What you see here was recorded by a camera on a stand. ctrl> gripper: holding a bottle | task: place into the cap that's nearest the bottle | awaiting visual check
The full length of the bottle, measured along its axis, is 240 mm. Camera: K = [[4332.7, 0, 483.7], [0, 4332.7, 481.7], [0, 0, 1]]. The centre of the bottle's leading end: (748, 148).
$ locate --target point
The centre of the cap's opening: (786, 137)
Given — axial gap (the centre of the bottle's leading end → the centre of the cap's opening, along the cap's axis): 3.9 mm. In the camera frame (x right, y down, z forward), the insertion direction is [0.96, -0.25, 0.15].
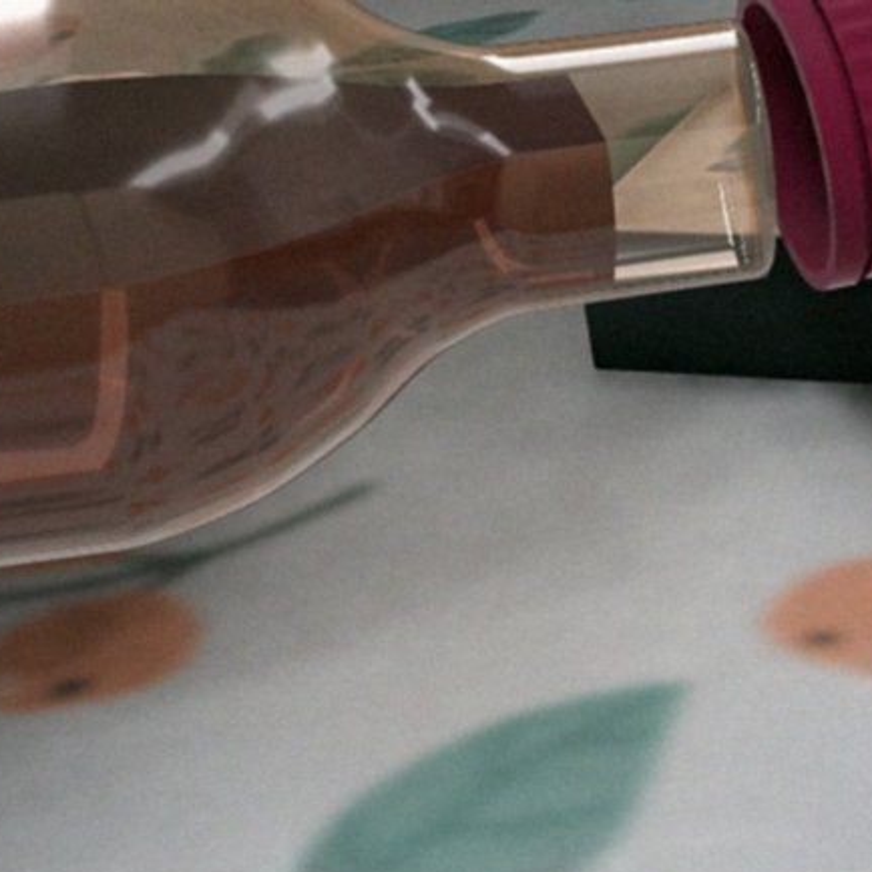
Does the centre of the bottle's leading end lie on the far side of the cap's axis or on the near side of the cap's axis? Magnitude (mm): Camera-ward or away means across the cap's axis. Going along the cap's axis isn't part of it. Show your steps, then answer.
Leading end at (748, 148), cap at (786, 137)
Gap along the axis ≈ 3.9 mm
Pushed straight in, it lands at (787, 138)
Its miss has a component of 0.8 px to the near side
Scale that way ≈ 2.4 px/mm
Offset = 0.8 / 2.4 = 0.3 mm
Answer: 0.3 mm to the near side

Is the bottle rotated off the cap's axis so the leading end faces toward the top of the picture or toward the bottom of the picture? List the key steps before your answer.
Leading end at (748, 148)
50 mm back along its center line: (237, 213)
If it were straight, that would be at (250, 274)
The difference has a component of 62.2 px toward the top of the picture
At about 10.53 px/mm, that's 62.2 / 10.53 = 5.9 mm
Its rear end leans asin(5.9 / 50) = 7° that way, so its leading end points toward the bottom of the picture
Answer: down

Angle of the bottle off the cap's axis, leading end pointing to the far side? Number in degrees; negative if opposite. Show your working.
If it were straight, the bottle would be seen about 77° from end-on
It's seen about 79° from end-on
Its rear end leans 79 - 77 = 2° to the far side, so its leading end points to the near side
Answer: -2

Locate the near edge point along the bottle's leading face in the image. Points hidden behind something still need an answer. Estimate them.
(774, 141)

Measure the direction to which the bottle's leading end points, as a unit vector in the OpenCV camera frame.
[0.98, -0.13, 0.12]

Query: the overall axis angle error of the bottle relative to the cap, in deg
7
